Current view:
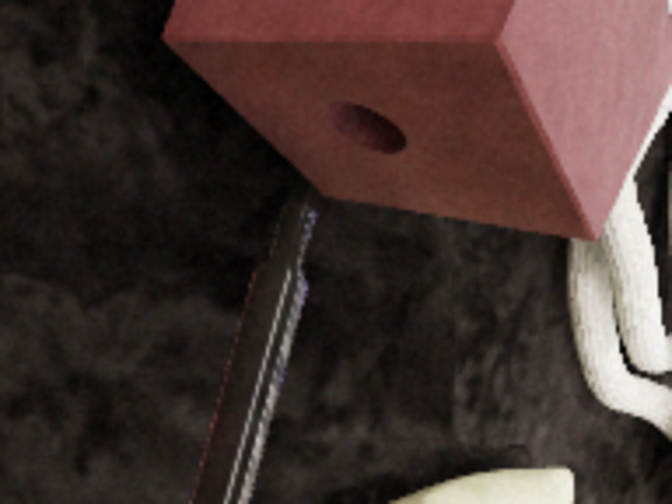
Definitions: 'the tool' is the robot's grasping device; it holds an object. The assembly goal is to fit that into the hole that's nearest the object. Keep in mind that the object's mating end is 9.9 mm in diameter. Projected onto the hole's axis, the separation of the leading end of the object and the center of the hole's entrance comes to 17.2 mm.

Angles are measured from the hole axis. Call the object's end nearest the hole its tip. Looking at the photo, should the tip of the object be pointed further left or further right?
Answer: It should be pointed further right.

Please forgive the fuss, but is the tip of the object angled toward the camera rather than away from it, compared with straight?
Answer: No

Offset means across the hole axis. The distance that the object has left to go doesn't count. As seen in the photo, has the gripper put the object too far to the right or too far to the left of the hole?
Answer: It has put it too far to the left.

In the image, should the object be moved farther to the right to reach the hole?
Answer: Yes
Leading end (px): x=299, y=210
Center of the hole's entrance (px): x=365, y=128
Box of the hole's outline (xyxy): [324, 101, 406, 153]
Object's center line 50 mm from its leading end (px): x=225, y=478
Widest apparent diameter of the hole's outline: 89 px
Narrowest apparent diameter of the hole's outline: 37 px
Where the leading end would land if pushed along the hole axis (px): x=338, y=115
